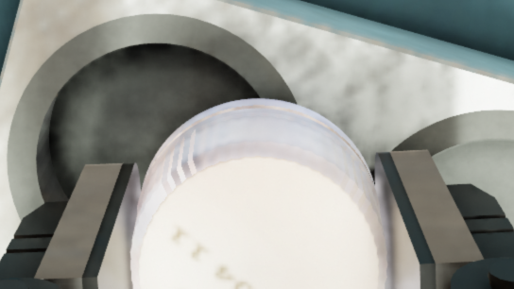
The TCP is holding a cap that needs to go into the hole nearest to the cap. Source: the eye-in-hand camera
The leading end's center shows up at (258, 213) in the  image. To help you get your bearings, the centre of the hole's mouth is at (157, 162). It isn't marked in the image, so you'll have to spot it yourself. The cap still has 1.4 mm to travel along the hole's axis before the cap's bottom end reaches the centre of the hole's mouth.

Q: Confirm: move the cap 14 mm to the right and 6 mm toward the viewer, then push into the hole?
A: Not yet. That move goes the wrong way. Move the cap 14 mm to the left and 6 mm toward the viewer. Then guide it straight in.
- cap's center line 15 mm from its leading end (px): (259, 259)
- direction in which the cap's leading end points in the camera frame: [0.01, -0.14, 0.99]
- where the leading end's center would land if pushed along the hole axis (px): (258, 210)
